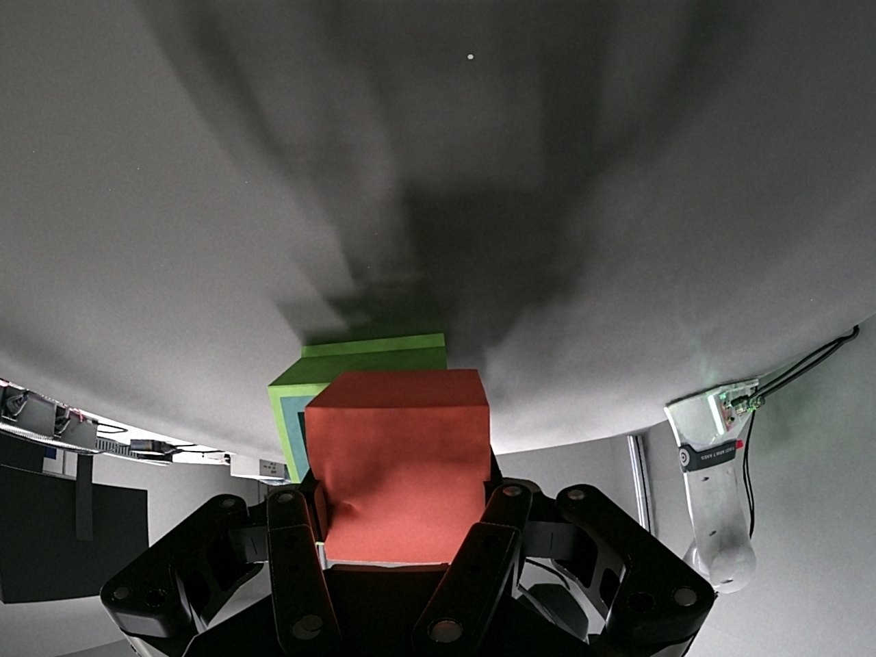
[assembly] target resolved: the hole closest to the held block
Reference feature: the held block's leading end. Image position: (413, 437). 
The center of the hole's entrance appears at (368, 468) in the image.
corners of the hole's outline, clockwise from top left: (296, 411), (424, 404), (436, 515), (323, 518)
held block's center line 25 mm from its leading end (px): (410, 461)
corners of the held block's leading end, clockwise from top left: (342, 370), (479, 367), (479, 494), (355, 496)

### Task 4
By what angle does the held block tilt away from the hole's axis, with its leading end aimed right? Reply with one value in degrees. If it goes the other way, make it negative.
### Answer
+1

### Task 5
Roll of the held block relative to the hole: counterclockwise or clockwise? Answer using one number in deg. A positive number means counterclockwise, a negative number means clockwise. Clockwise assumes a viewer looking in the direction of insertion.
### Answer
-3
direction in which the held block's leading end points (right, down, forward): [-0.01, -0.12, 0.99]

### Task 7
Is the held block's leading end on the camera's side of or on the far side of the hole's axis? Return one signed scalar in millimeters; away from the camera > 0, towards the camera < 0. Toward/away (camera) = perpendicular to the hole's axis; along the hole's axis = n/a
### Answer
-26

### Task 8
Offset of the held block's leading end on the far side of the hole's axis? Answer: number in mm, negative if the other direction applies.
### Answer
-26
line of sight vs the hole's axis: 34°

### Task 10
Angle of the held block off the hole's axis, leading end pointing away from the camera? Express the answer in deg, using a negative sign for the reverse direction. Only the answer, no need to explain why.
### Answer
+5
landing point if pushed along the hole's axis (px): (413, 432)
